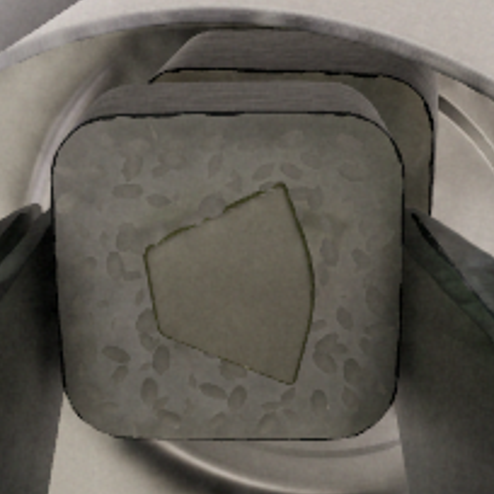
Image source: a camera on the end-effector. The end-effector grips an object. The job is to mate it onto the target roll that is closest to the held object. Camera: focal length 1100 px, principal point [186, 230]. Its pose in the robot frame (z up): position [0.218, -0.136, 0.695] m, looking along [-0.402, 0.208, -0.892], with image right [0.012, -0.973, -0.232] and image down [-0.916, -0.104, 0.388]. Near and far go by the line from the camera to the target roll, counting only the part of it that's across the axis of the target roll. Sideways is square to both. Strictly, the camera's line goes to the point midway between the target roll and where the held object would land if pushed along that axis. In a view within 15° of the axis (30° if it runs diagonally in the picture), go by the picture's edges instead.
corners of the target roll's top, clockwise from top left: [126, 66], [438, 75], [421, 360], [140, 335]
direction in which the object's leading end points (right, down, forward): [0.06, -0.29, 0.96]
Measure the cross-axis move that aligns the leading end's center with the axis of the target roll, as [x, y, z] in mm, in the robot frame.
[-0.2, -5.4, 0.0]
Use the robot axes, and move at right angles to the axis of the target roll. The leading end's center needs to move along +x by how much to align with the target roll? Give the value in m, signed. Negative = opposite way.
0.000
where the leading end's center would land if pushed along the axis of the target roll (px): [239, 211]
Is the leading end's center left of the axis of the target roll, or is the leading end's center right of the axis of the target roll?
left
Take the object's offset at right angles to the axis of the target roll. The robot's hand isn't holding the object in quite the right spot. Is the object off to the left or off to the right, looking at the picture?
It's off to the left.
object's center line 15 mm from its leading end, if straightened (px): [207, 275]
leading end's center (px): [230, 228]
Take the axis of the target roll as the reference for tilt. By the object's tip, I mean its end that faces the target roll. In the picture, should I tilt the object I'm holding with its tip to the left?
No
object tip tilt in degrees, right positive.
-7
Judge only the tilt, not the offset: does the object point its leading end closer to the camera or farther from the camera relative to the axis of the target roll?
farther
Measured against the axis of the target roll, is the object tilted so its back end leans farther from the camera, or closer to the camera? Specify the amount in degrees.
10° closer
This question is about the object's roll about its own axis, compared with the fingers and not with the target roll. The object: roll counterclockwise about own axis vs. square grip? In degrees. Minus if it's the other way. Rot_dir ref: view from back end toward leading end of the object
0
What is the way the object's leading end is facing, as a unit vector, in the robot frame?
[-0.12, 0.17, -0.98]
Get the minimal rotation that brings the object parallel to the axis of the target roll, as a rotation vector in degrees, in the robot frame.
[-10, -7, 0]
